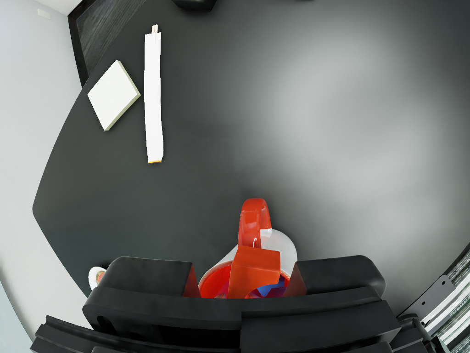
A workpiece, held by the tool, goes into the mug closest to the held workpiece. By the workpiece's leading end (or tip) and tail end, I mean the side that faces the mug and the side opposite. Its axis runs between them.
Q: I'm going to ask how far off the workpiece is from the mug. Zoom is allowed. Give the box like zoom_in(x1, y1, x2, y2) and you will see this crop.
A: zoom_in(110, 83, 380, 353)
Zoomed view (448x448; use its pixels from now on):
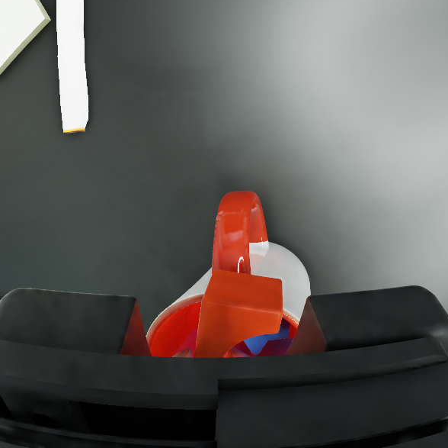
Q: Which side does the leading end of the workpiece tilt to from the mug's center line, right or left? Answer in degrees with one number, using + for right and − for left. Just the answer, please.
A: -5
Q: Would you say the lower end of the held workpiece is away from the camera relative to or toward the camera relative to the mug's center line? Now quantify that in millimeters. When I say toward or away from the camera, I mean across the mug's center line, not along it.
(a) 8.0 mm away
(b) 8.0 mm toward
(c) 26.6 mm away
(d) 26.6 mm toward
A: d
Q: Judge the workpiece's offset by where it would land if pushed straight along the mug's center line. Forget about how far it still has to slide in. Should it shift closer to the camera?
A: No
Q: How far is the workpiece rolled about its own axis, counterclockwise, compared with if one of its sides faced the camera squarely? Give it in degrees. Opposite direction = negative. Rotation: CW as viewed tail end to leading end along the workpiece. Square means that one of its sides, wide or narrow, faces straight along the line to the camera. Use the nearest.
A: 0
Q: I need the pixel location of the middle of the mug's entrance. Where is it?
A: (229, 375)
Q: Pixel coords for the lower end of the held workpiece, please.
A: (237, 332)
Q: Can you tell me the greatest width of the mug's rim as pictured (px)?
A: 171
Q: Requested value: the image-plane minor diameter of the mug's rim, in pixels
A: 132
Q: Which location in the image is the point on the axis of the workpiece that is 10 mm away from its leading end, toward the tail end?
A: (235, 344)
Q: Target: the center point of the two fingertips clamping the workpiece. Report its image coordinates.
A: (208, 356)
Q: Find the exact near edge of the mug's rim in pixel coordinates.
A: (255, 304)
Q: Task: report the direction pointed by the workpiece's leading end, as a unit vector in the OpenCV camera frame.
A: [0.17, -0.11, 0.98]
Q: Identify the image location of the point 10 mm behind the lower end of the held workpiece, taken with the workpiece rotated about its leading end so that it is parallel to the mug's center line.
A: (233, 343)
